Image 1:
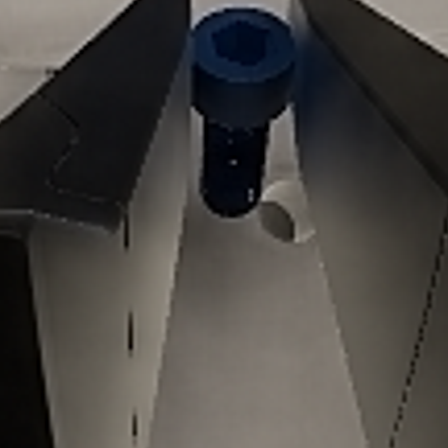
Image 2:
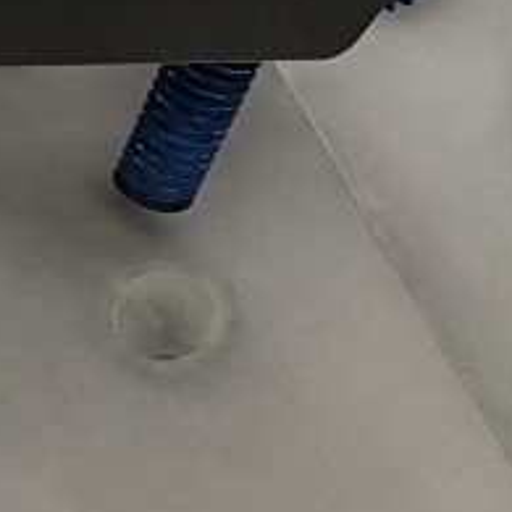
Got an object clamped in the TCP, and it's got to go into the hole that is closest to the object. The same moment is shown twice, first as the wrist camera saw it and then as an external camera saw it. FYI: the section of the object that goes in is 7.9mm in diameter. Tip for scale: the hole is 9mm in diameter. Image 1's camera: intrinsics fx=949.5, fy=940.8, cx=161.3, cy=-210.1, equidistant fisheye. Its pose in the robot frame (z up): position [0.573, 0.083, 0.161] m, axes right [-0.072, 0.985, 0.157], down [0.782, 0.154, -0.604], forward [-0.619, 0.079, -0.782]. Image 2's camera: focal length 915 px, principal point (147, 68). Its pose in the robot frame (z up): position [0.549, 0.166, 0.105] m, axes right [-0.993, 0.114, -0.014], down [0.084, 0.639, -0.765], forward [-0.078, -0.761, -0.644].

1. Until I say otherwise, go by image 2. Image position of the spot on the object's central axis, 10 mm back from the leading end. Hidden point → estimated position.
(194, 98)

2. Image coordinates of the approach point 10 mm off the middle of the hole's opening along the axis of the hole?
(163, 240)

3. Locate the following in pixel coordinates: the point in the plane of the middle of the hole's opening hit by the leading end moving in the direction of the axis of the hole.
(153, 227)

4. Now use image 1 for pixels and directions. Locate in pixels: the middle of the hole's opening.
(291, 210)

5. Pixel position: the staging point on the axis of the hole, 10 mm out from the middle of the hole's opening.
(313, 193)

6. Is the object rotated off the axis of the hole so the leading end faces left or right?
Right

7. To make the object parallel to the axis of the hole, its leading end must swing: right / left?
Left

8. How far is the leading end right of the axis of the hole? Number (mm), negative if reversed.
-10

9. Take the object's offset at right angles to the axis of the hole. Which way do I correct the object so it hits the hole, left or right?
right

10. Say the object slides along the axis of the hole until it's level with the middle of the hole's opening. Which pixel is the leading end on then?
(221, 202)

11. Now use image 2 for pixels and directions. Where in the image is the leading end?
(153, 187)

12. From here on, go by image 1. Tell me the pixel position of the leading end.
(230, 193)

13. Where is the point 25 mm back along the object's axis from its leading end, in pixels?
(241, 60)

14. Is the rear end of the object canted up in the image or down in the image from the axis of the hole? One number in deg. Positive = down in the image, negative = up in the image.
-24

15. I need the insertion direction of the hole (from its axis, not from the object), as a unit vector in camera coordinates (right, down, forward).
[-0.16, 0.60, 0.78]

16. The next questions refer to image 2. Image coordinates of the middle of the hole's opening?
(163, 313)
